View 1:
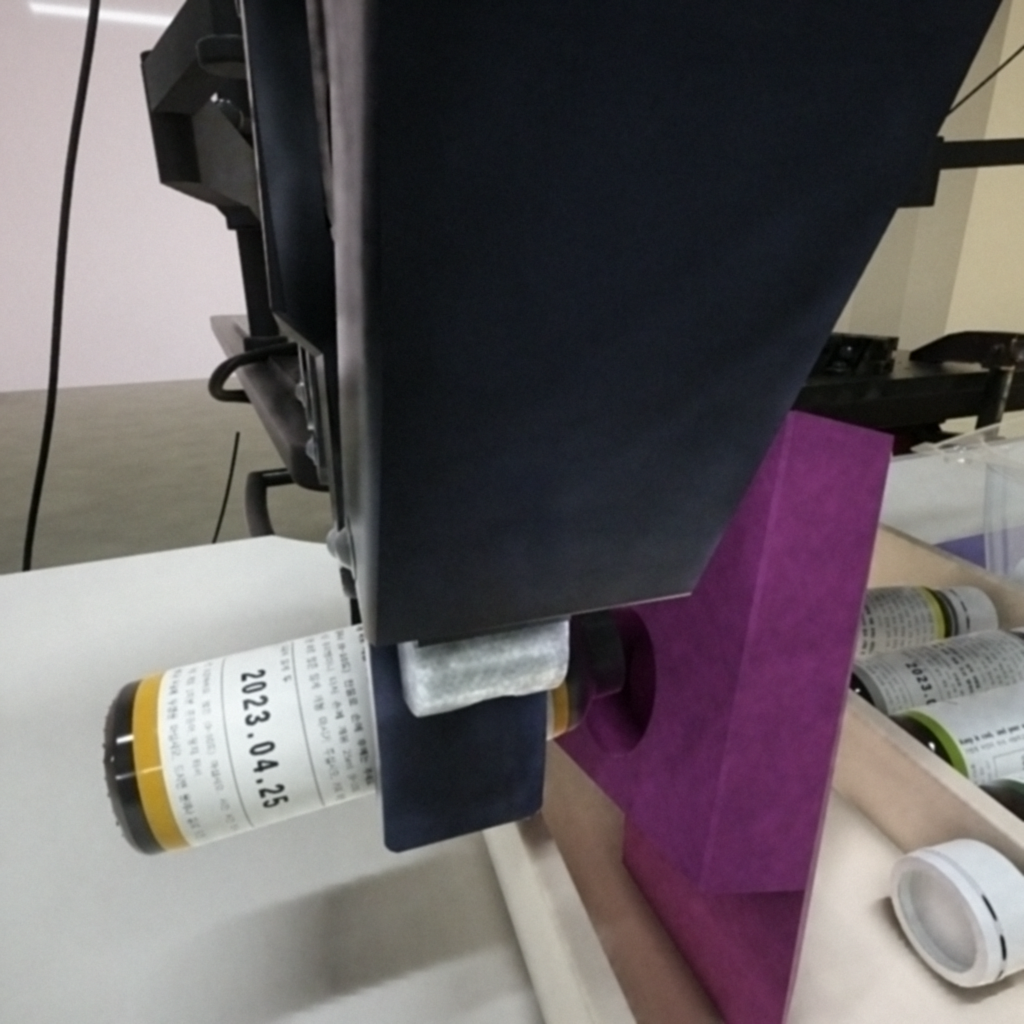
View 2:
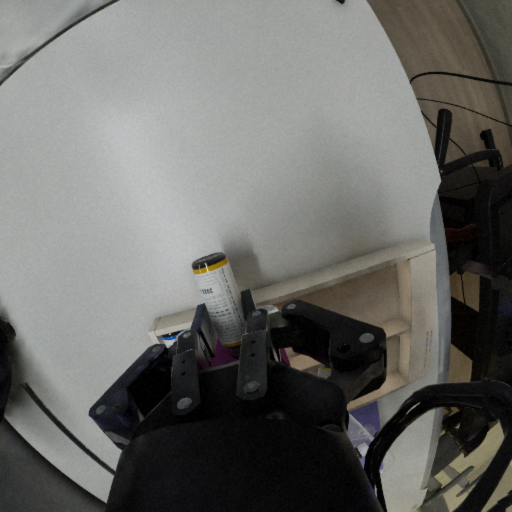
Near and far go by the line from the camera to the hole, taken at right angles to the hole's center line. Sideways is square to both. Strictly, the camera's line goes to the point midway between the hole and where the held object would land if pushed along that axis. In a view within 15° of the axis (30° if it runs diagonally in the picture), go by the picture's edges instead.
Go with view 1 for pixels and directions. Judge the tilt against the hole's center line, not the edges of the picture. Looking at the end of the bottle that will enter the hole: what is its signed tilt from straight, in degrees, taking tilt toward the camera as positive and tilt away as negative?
9°
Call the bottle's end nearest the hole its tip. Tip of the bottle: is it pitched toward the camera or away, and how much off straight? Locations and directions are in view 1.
Toward, 9°
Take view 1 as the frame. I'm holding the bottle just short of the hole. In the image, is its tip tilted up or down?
Up
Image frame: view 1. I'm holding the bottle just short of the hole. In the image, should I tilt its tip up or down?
Down
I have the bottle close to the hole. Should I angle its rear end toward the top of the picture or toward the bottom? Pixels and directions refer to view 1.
Top
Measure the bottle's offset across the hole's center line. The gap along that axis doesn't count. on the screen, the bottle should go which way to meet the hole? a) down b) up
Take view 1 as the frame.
a
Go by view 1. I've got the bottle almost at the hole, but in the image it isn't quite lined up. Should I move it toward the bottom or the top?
bottom
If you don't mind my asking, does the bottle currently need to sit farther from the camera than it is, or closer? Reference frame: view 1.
farther
